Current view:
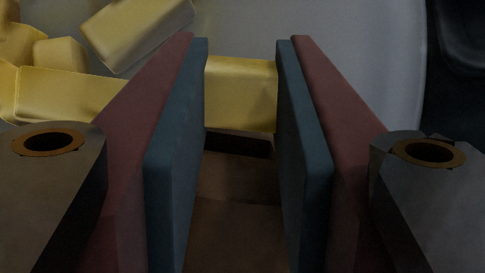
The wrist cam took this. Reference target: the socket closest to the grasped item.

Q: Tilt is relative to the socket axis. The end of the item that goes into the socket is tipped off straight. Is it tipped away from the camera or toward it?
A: away
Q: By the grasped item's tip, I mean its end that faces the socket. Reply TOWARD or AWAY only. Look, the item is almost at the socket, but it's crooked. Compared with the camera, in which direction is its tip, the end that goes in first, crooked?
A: AWAY
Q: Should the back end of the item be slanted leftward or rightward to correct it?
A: It should be slanted rightward.
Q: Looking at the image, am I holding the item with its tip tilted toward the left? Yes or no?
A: No
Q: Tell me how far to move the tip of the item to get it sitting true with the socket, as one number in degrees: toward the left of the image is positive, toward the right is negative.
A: 5.7°
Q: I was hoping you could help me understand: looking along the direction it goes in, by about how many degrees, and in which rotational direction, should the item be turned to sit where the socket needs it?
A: 6.3° counterclockwise
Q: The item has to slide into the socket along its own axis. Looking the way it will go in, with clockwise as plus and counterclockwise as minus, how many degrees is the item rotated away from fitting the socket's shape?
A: +6.3°
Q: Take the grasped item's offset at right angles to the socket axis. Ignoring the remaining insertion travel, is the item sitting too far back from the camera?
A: No.
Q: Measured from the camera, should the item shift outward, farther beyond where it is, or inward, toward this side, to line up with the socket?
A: Outward
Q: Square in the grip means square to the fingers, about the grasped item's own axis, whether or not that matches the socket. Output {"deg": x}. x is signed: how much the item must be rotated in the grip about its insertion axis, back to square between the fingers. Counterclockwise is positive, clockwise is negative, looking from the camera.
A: {"deg": 3.8}
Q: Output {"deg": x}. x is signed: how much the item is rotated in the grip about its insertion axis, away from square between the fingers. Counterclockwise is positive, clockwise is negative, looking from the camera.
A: {"deg": -3.8}
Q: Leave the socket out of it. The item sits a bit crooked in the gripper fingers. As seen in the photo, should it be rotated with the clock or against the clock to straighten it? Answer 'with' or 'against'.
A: against
